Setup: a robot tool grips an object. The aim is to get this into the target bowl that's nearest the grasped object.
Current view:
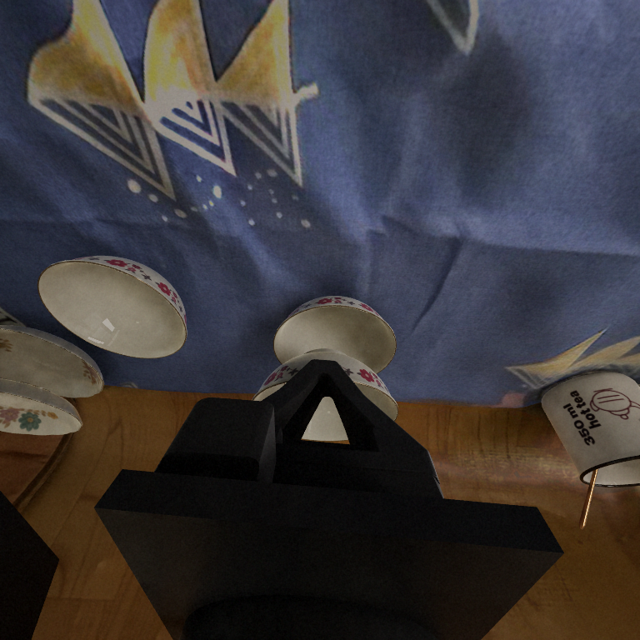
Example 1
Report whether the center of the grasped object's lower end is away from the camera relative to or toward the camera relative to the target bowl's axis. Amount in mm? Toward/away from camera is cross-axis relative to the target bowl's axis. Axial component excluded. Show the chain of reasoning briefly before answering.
Leading end at [325, 364], target bowl at [334, 350]
Gap along the axis ≈ 12.2 mm
Pushed straight in, it lands at [325, 350]
Its miss has a component of 0.2 px away from the camera
Scale that way ≈ 0.85 px/mm
Offset = 0.2 / 0.85 = 0.2 mm
=> Away, 0.2 mm

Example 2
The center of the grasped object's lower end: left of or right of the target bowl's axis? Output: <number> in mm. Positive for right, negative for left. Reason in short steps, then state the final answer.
Leading end at [325, 364], target bowl at [334, 350]
Gap along the axis ≈ 12.2 mm
Pushed straight in, it lands at [325, 350]
Its miss has a component of 8.7 px left
Scale that way ≈ 1.34 px/mm
Offset = 8.7 / 1.34 = 6.5 mm
=> -6.5

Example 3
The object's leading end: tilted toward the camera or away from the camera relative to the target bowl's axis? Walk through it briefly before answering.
If it were straight, the object would be seen about 54° from end-on
It's seen about 57° from end-on
Its tail end leans 57 - 54 = 3° away from the camera, so its leading end points toward the camera
=> Toward

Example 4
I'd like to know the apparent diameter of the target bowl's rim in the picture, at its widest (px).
118 px

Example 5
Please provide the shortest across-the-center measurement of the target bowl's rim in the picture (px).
76 px

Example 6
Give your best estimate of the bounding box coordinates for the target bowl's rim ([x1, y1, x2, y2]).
[276, 307, 393, 383]

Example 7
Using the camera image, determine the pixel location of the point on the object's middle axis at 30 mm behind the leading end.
[324, 403]

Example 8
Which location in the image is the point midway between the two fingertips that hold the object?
[326, 366]

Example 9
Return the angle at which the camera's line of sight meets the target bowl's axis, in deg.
51°

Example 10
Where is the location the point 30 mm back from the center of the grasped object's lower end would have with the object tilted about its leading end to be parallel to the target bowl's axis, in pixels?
[323, 402]

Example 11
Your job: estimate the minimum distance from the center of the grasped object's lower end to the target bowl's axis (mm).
6.5 mm
